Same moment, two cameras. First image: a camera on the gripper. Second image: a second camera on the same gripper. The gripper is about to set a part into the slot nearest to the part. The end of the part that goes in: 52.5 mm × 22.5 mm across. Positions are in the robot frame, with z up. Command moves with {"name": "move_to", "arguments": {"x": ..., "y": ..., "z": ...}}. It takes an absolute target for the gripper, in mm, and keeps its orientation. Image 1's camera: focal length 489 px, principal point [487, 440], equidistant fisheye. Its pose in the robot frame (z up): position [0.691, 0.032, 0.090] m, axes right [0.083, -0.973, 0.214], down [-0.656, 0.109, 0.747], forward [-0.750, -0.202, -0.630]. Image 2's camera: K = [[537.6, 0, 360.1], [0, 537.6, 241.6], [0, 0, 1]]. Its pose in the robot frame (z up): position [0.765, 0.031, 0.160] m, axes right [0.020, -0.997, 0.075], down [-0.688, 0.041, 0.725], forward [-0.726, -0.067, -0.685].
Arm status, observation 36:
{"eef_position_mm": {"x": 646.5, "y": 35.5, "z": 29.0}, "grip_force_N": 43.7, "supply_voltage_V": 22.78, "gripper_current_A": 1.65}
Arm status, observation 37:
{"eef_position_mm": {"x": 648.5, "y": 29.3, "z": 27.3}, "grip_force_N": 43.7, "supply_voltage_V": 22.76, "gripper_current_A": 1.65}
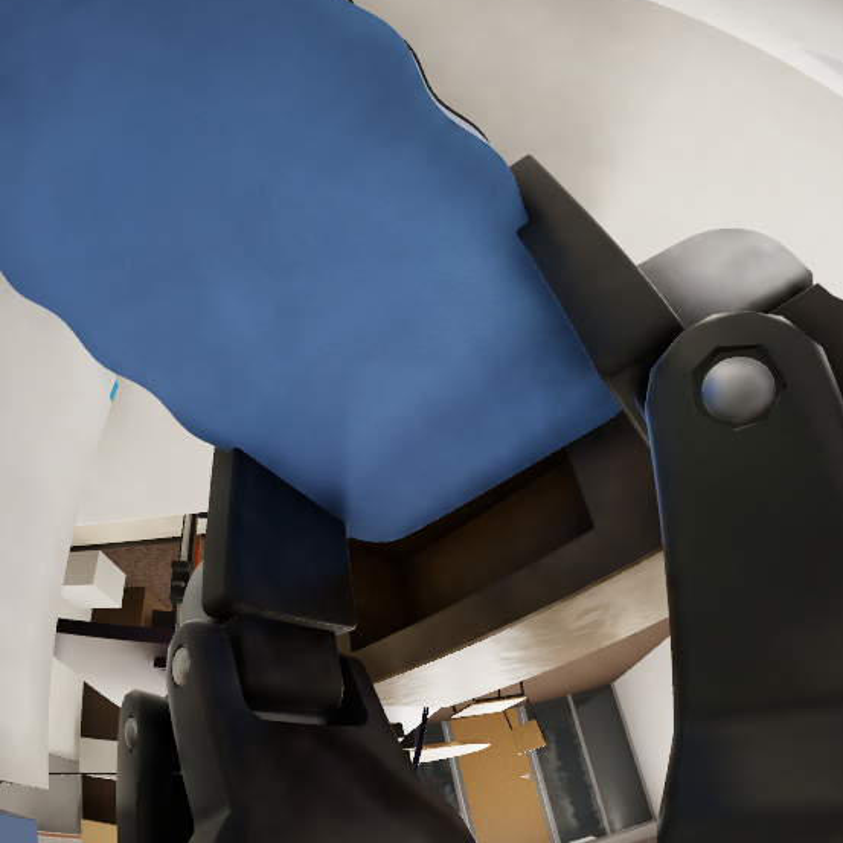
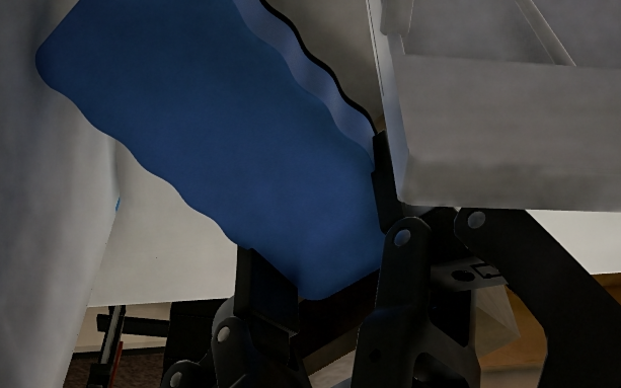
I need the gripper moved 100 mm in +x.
{"name": "move_to", "arguments": {"x": 748.5, "y": 29.3, "z": 27.3}}

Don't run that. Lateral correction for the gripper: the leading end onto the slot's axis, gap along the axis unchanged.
{"name": "move_to", "arguments": {"x": 636.0, "y": 42.2, "z": 36.7}}
